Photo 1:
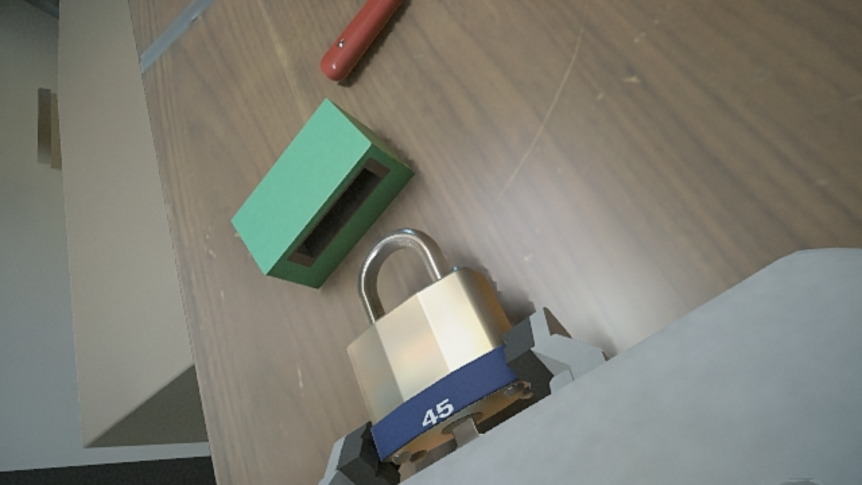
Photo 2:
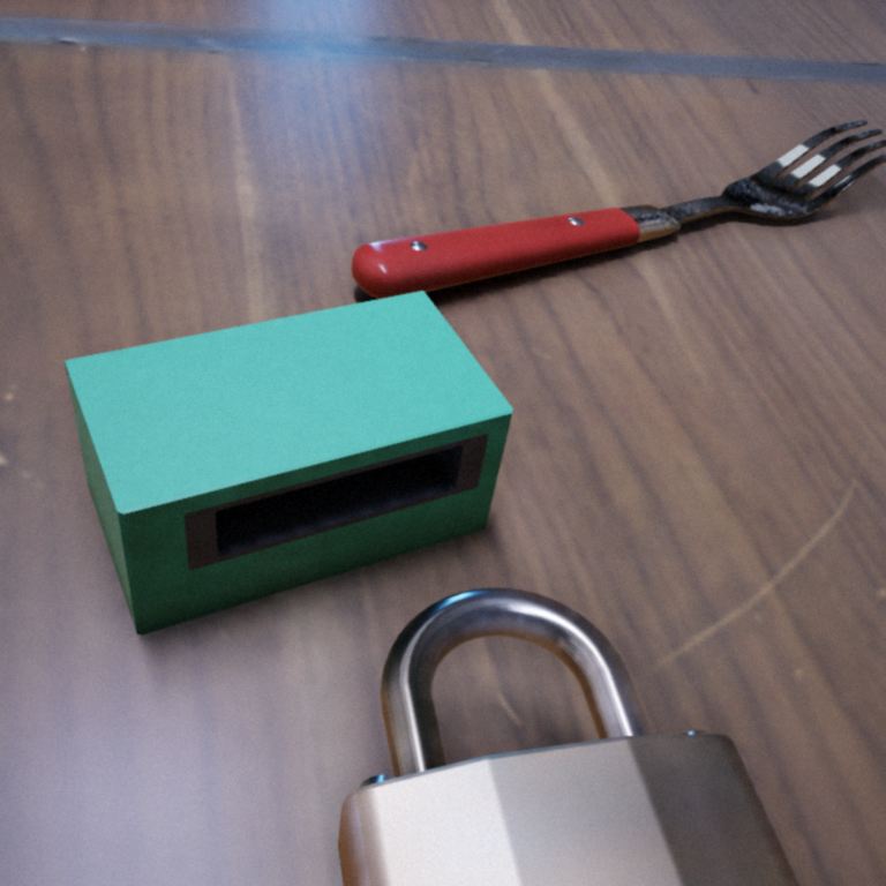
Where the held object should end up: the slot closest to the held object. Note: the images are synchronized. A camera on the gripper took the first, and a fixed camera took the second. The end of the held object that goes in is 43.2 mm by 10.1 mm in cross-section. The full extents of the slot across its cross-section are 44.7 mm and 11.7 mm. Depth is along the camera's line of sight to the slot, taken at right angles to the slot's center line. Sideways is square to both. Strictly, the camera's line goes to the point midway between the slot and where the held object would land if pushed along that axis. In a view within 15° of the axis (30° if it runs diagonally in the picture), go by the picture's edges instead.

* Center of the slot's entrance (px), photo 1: (338, 214)
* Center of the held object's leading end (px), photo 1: (382, 238)
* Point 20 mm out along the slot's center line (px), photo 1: (363, 245)
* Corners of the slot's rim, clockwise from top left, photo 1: (364, 167), (381, 178), (315, 258), (295, 251)
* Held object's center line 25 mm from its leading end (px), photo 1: (407, 294)
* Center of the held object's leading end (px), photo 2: (479, 593)
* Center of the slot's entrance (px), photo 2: (344, 499)
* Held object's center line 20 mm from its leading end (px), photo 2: (513, 707)
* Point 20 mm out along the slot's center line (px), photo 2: (392, 587)
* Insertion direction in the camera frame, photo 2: [-0.44, -0.66, 0.60]
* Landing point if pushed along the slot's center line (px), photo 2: (397, 461)
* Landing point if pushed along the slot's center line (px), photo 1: (343, 192)
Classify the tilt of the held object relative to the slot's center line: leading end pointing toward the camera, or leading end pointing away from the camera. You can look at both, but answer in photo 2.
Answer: Away
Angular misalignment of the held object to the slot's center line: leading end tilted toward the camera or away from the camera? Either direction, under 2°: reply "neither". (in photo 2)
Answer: Away
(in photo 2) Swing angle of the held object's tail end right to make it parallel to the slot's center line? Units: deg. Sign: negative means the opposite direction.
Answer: 13
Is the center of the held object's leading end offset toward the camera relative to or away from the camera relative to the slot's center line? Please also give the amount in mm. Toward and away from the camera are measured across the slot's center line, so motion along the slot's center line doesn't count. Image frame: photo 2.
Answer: Toward, 1.7 mm
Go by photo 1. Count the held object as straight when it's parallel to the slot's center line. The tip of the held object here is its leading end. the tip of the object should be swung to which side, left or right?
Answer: left
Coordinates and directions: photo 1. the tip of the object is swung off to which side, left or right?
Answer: right
